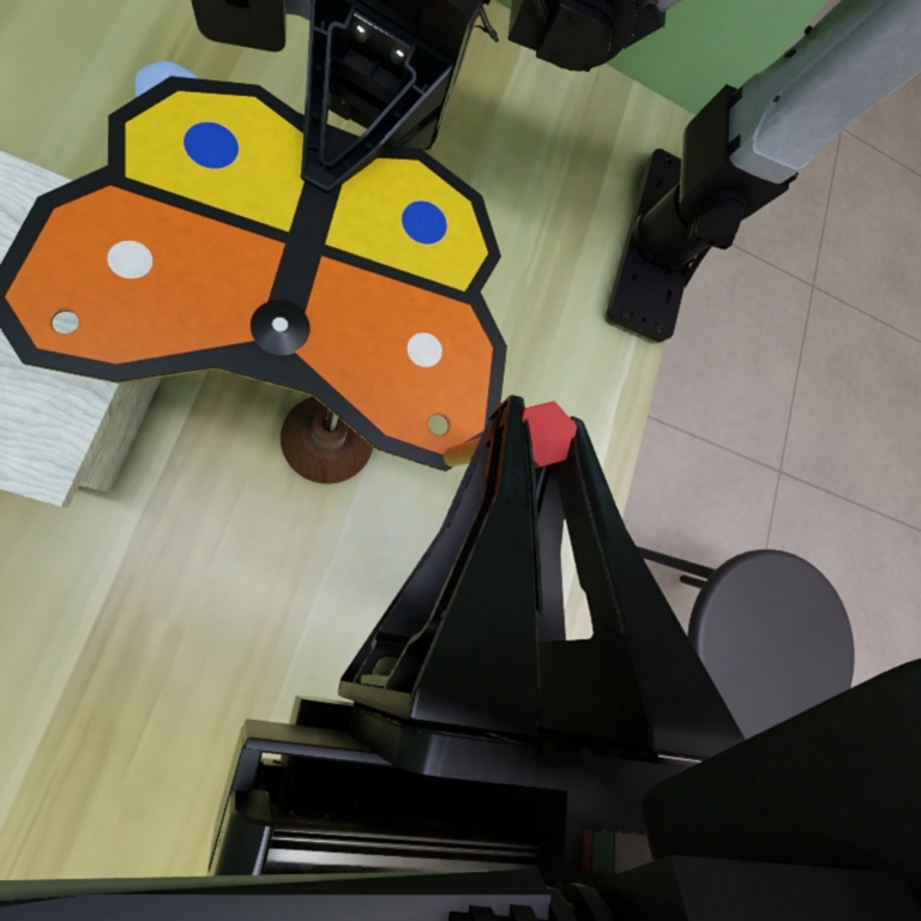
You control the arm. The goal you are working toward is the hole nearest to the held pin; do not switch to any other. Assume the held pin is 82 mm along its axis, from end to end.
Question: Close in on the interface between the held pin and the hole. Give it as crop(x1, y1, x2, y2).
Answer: crop(370, 390, 540, 560)
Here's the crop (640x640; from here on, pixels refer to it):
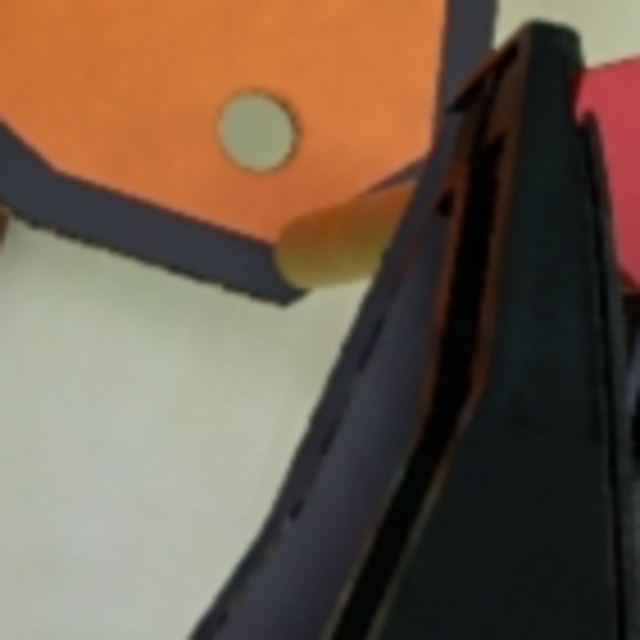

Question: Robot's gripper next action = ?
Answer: Tilt the held pin's rear end 3 degrees to the left and 4 degrees toward the top of the picture, pivoting on its leading end. Move the held pin 1.2 mm to the right and 18.9 mm toward the top of the picture. Then slide it straight in.

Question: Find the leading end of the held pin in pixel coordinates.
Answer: (307, 253)

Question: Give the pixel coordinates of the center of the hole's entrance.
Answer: (258, 130)

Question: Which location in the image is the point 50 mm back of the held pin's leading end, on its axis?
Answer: (487, 209)

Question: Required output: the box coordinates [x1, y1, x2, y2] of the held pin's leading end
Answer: [270, 215, 344, 291]

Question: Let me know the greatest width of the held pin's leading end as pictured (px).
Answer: 76 px

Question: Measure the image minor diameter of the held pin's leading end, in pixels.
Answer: 73 px

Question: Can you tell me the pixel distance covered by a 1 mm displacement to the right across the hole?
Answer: 8.2

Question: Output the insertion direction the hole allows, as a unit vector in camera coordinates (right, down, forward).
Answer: [-0.26, 0.13, 0.96]

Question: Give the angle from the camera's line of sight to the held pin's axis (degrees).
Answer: 17 degrees

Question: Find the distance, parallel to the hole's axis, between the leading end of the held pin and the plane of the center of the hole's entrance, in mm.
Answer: 28.1 mm

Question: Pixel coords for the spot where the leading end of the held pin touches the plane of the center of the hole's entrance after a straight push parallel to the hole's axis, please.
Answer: (248, 286)
